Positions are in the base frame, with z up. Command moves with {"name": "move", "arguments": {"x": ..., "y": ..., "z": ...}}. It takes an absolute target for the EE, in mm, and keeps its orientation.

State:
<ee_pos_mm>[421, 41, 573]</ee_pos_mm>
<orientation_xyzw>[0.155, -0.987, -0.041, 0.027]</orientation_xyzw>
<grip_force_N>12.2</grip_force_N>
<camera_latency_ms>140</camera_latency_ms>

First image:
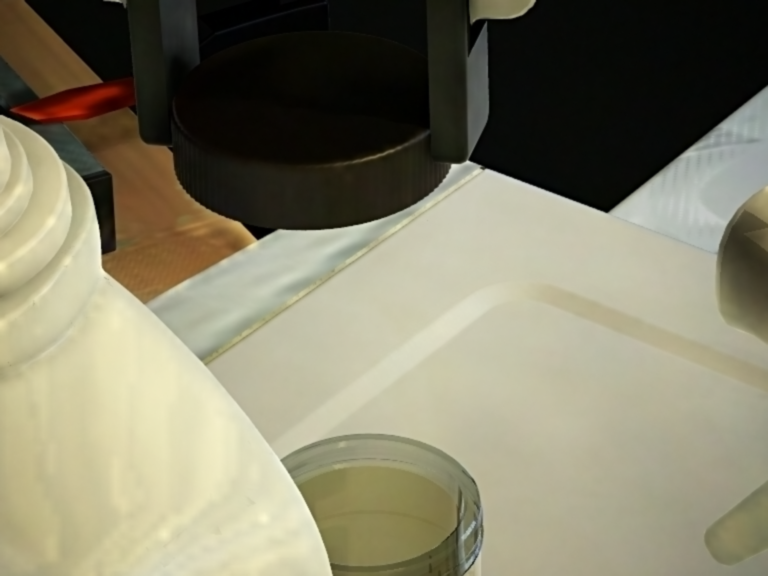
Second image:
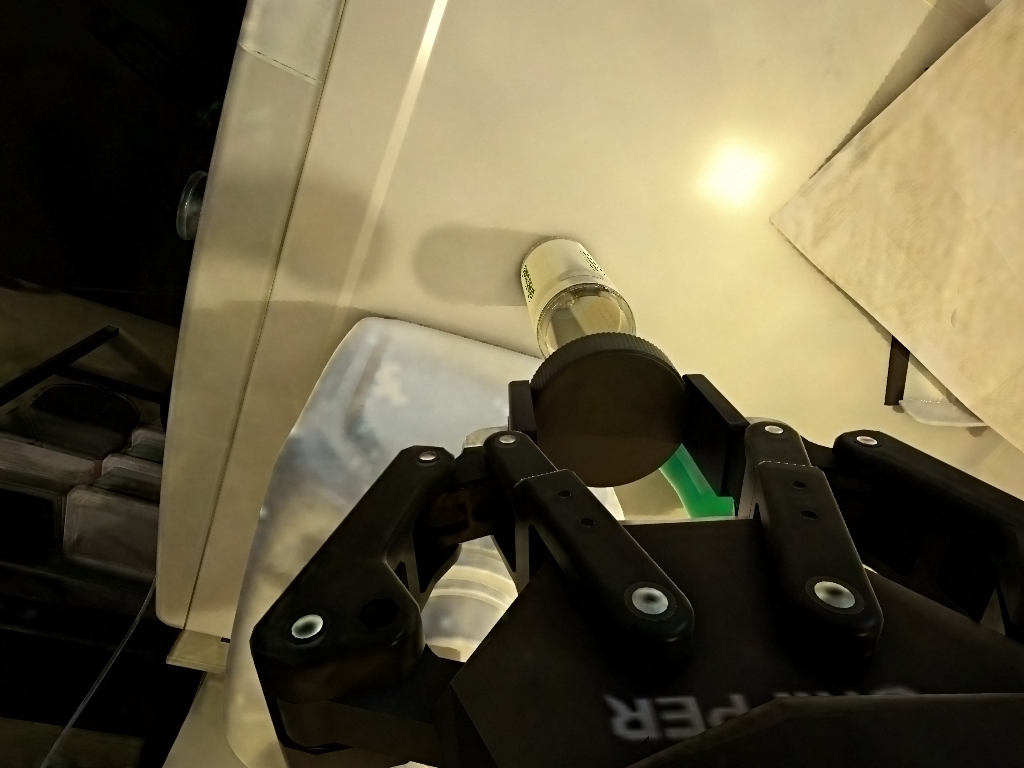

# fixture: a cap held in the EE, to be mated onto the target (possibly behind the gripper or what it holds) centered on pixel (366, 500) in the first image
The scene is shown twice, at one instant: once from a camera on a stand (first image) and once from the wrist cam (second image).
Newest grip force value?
12.2 N

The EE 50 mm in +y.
{"name": "move", "arguments": {"x": 421, "y": 91, "z": 573}}
